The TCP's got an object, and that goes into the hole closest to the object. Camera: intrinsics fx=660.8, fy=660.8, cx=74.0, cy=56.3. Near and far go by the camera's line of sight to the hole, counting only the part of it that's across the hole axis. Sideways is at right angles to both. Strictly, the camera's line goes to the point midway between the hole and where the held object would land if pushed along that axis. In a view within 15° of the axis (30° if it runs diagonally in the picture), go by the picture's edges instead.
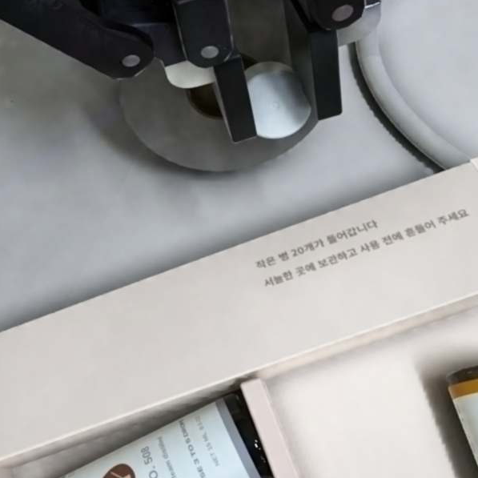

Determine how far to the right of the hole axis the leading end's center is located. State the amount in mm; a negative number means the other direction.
11.5

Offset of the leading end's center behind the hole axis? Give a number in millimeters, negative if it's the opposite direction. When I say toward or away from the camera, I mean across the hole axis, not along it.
-1.3

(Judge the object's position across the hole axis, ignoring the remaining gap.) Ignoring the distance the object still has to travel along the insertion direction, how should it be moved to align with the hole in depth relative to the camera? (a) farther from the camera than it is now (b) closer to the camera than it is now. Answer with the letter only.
a

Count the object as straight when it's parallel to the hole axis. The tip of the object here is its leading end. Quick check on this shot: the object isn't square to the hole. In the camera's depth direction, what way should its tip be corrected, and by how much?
Toward the camera, 14°

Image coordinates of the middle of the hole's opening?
(226, 86)

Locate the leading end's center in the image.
(268, 95)

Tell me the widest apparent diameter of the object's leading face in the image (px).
72 px

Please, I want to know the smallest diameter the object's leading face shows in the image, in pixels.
66 px

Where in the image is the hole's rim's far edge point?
(237, 115)

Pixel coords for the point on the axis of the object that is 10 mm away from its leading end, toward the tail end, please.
(275, 105)

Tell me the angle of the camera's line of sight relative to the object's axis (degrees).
21°

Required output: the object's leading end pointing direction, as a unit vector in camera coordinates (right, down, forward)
[0.08, -0.24, 0.97]

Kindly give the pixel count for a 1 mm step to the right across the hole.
3.0

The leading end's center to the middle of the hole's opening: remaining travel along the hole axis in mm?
14.5 mm

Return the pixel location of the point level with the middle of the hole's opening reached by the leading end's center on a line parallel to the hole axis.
(258, 72)
